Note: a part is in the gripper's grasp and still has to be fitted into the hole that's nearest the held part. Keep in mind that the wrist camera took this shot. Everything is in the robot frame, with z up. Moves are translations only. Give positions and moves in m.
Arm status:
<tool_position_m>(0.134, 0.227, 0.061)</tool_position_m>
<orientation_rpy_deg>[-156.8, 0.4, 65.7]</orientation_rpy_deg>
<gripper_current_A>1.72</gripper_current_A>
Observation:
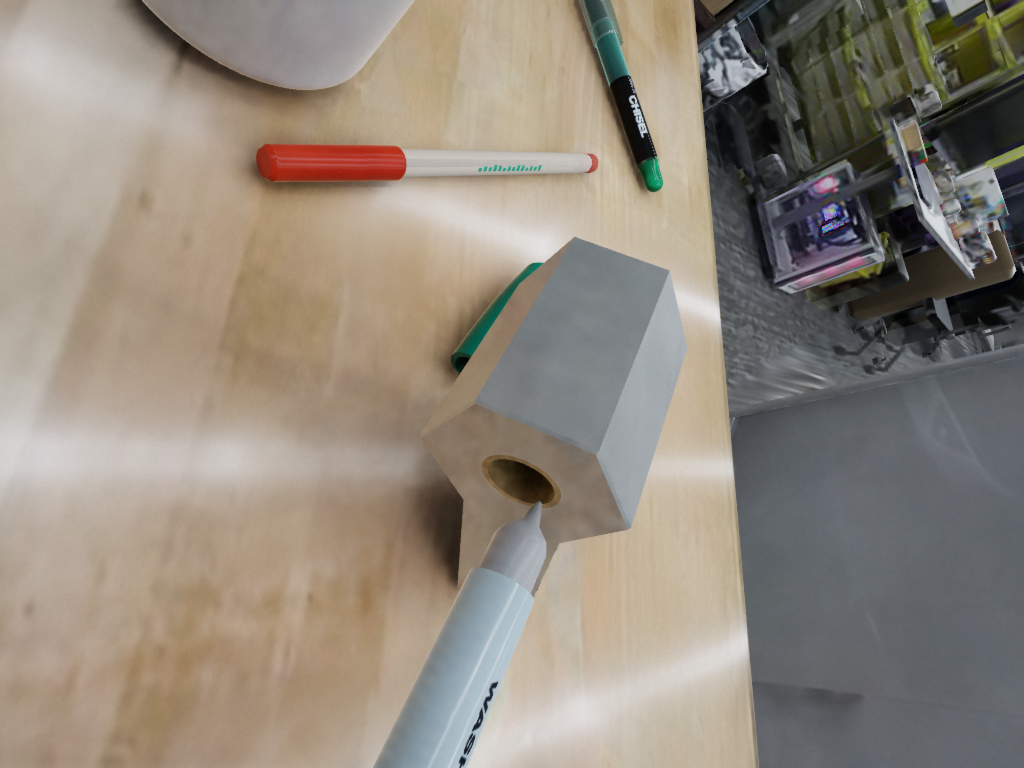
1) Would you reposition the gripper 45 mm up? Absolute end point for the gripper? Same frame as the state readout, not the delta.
(0.134, 0.227, 0.106)
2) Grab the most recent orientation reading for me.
[-156.8, 0.4, 65.7]
